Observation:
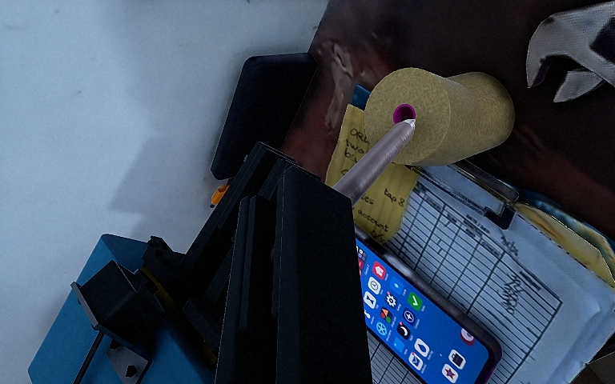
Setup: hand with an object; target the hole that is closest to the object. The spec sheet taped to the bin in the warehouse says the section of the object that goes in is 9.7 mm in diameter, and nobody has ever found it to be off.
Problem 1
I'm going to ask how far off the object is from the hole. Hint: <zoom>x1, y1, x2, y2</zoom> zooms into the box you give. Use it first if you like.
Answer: <zoom>380, 60, 480, 160</zoom>
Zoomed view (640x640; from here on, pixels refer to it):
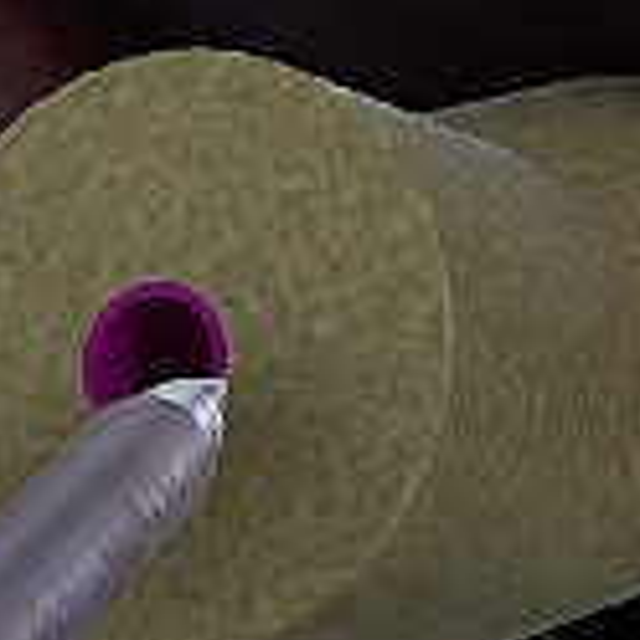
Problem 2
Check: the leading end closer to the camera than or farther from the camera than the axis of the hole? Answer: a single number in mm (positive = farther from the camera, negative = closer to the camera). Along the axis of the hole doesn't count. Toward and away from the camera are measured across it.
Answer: -8
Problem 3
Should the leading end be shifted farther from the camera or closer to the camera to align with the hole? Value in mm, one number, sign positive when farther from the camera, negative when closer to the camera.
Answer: 8
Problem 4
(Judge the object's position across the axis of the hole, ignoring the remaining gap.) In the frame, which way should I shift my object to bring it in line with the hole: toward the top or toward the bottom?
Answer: top
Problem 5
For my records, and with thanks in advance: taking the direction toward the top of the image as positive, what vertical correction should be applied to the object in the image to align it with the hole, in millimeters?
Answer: +1 mm
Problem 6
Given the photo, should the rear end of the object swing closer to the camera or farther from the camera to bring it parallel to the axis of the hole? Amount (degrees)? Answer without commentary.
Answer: 17° farther
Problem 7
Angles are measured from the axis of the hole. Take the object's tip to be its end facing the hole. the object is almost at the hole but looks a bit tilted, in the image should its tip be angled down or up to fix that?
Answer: its tip should be angled down.
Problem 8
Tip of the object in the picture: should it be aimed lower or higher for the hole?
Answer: lower
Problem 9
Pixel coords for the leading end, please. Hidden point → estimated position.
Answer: (219, 383)
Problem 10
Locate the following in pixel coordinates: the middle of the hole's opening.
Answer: (153, 360)
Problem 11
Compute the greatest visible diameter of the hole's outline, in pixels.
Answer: 133
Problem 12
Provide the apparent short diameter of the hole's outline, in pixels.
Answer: 115
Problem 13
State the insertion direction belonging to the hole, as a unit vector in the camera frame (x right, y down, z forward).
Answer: [0.62, -0.01, 0.78]
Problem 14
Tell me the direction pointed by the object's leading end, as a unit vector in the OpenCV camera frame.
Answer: [0.42, -0.38, 0.82]
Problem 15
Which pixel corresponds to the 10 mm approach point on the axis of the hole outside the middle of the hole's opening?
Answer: (90, 347)
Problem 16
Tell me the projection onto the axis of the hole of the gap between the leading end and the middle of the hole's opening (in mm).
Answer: 3
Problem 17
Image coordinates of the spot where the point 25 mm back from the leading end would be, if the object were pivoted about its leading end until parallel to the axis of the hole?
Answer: (56, 350)
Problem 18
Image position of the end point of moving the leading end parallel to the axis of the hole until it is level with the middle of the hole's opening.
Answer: (239, 388)
